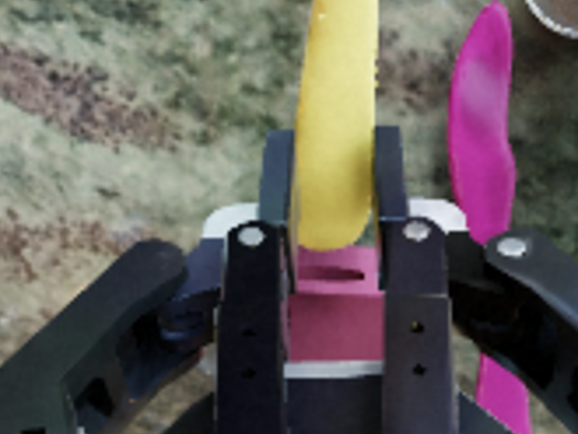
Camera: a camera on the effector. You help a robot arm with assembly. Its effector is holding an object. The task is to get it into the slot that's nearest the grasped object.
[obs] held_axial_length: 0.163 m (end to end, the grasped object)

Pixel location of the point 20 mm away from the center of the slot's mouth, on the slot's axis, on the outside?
[333, 217]

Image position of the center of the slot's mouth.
[321, 273]

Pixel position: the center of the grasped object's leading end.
[326, 248]

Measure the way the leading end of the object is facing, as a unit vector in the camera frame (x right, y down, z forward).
[-0.02, 0.71, 0.71]

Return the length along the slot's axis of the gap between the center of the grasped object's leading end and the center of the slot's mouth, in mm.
2.6 mm

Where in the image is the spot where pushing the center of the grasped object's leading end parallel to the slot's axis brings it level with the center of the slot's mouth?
[324, 255]

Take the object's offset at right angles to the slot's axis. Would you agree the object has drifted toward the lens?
No

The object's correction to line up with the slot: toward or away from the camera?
Toward
